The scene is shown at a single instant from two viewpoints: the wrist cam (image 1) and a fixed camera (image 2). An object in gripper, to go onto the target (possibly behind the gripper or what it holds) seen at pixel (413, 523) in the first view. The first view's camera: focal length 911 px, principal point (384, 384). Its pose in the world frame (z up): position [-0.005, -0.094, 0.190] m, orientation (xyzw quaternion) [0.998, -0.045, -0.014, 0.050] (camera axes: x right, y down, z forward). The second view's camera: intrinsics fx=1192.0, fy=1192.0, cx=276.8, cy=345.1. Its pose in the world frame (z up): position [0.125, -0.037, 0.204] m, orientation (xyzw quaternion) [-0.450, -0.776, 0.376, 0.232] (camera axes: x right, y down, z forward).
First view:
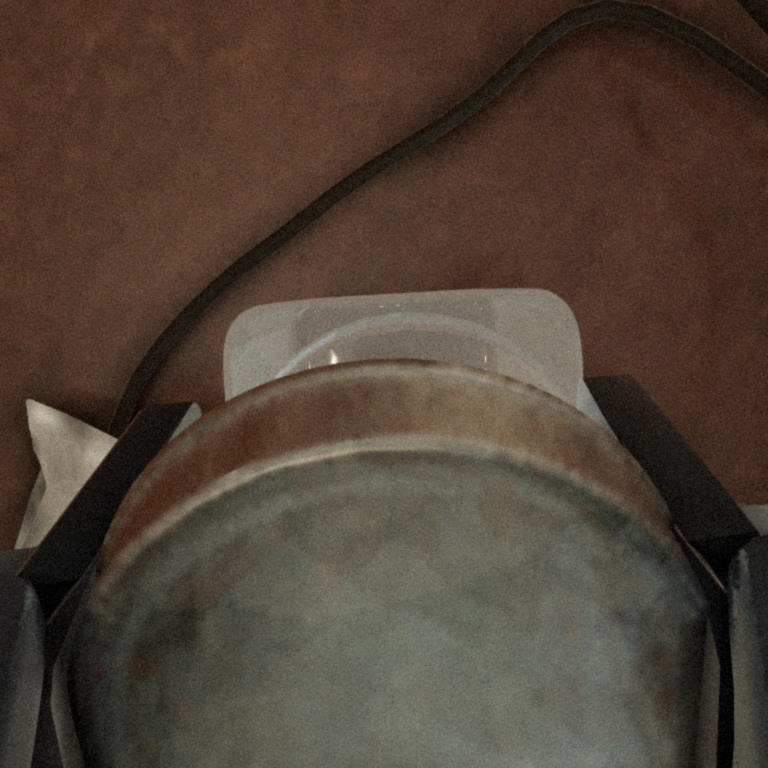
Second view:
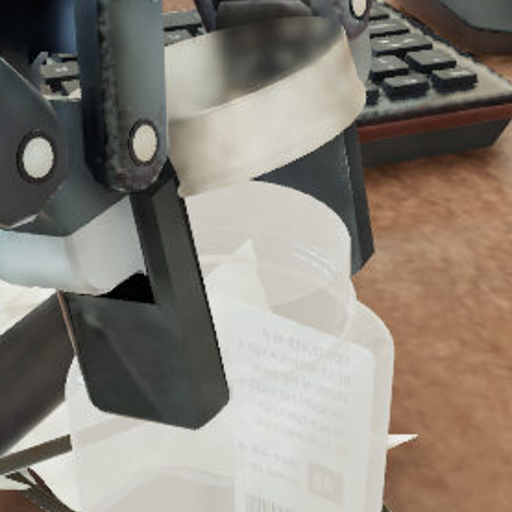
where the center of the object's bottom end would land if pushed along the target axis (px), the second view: (218, 225)
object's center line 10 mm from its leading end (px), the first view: (393, 722)
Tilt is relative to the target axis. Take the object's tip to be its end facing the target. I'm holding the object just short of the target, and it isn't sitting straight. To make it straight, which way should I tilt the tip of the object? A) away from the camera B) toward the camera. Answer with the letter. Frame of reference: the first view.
A
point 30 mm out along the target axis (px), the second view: (232, 52)
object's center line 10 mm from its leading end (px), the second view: (196, 73)
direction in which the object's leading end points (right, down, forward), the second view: [0.28, 0.85, 0.45]
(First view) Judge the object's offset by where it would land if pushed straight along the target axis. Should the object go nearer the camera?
Yes
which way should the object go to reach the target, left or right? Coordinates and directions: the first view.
right
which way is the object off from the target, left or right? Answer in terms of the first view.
left
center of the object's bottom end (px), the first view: (391, 623)
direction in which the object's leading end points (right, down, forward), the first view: [-0.01, -0.43, 0.90]
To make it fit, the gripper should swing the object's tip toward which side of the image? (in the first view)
Right
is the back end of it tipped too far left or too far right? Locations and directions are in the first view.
right
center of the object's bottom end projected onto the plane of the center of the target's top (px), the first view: (393, 565)
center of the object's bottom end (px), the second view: (217, 138)
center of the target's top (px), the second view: (232, 238)
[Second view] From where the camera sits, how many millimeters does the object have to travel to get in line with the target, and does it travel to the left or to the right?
2.1 mm, to the right
